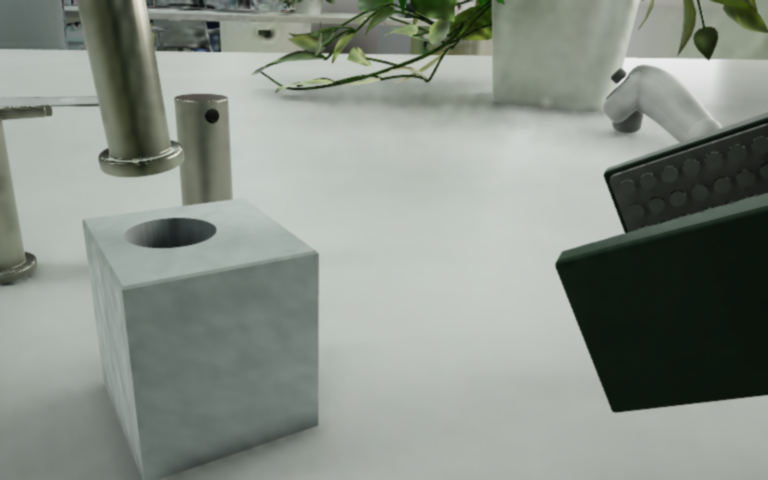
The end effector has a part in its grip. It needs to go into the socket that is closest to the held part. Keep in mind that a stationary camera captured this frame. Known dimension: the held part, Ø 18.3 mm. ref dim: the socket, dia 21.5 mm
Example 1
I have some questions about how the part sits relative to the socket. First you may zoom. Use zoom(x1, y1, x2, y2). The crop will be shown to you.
zoom(0, 0, 450, 450)
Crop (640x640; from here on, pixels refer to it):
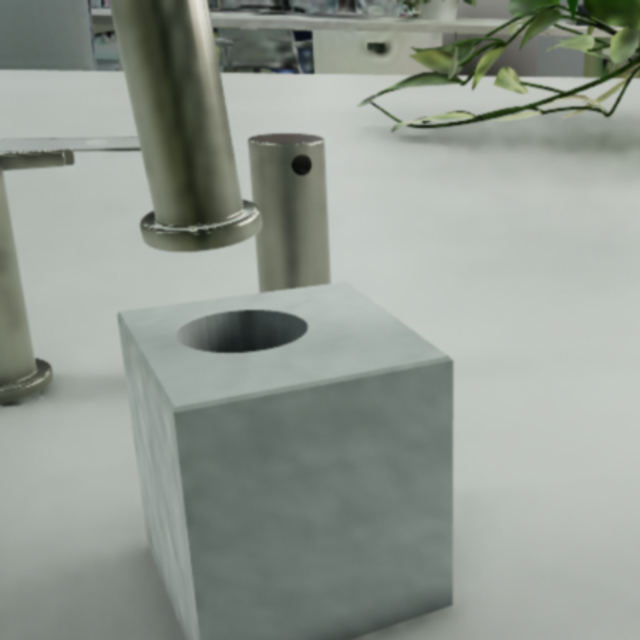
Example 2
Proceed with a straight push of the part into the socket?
No. Tilt the part's top 5° right and 4° to the far side, pivoting on its leading end. Shift the part 4.8 mm right and 1.4 mm to the far side. Then guide it straight in.
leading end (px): (204, 233)
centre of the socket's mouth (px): (243, 330)
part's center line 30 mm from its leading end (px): (166, 40)
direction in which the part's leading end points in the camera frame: [0.02, 0.90, 0.43]
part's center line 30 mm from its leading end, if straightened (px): (185, 38)
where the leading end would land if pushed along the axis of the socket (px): (213, 335)
